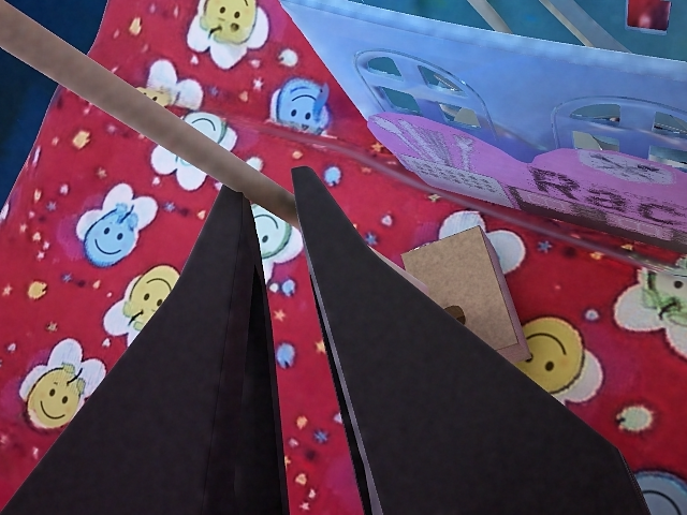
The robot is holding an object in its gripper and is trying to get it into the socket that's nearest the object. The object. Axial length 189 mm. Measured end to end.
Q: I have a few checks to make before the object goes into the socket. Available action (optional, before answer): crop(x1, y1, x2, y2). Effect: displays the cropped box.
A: crop(370, 250, 480, 360)
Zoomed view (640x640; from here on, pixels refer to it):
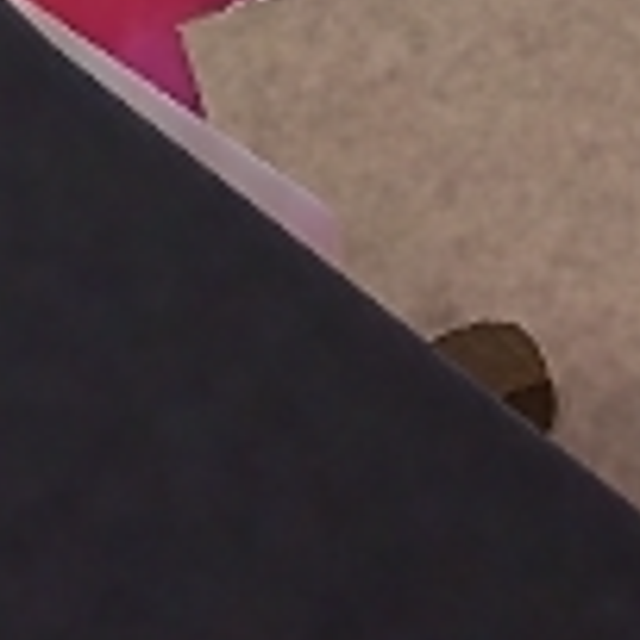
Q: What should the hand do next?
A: Tilt the object's rear end 5 deg up in the image, pivoting on its leading end. Move the object 3.3 mm right and 2.9 mm down in the image. Then guide it straight in.
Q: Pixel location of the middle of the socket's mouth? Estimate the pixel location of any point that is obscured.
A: (479, 395)
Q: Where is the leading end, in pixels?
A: (297, 247)
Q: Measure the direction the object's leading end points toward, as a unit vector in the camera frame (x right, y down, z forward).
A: [0.35, 0.21, 0.91]
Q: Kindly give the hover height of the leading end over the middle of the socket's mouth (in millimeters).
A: 24.0 mm
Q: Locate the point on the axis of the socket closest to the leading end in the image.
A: (363, 296)
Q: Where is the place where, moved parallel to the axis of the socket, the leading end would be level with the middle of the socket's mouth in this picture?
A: (417, 350)
